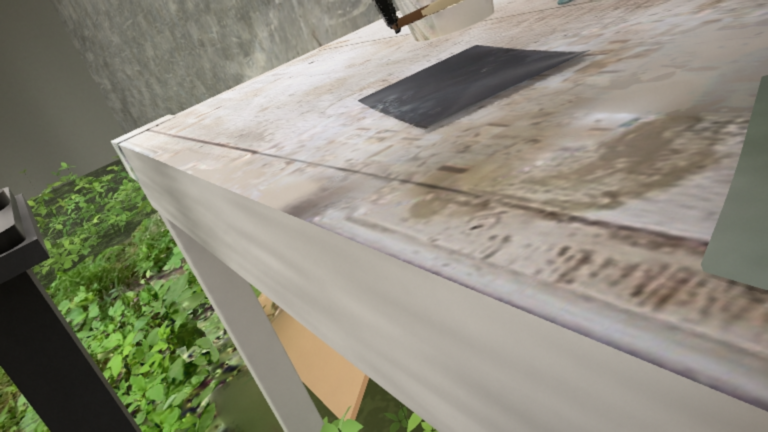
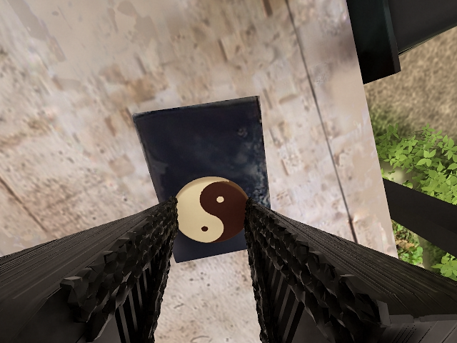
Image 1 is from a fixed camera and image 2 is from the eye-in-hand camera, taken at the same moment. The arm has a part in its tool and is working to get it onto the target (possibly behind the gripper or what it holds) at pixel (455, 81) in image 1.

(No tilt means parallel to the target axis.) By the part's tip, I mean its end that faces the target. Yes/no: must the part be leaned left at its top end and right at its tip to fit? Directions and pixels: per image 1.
no
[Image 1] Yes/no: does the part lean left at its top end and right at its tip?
yes
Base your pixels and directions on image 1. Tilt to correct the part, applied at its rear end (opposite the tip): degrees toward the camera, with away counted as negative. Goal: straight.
7°
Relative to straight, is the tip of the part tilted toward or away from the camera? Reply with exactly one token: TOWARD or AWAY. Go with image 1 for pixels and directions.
TOWARD
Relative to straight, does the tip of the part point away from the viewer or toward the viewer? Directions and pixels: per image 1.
toward
